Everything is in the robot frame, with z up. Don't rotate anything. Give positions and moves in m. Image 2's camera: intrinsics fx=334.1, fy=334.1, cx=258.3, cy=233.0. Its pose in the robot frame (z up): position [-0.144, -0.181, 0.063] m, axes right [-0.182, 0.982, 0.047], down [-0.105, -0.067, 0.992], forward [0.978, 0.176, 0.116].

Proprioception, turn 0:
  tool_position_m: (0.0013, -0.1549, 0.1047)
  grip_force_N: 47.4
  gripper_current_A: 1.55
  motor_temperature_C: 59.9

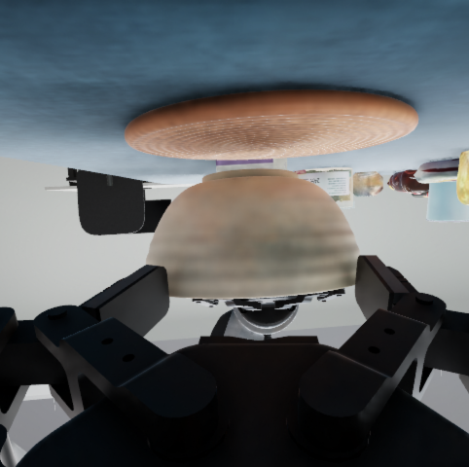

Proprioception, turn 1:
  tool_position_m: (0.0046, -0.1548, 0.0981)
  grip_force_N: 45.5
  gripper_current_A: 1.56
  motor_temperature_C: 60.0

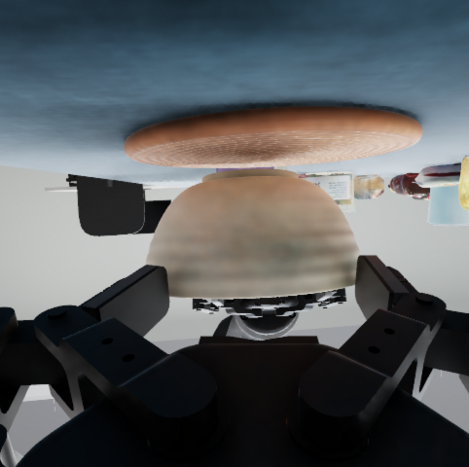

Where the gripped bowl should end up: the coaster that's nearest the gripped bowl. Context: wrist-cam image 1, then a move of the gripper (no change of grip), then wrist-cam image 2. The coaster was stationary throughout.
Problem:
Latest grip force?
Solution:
45.5 N
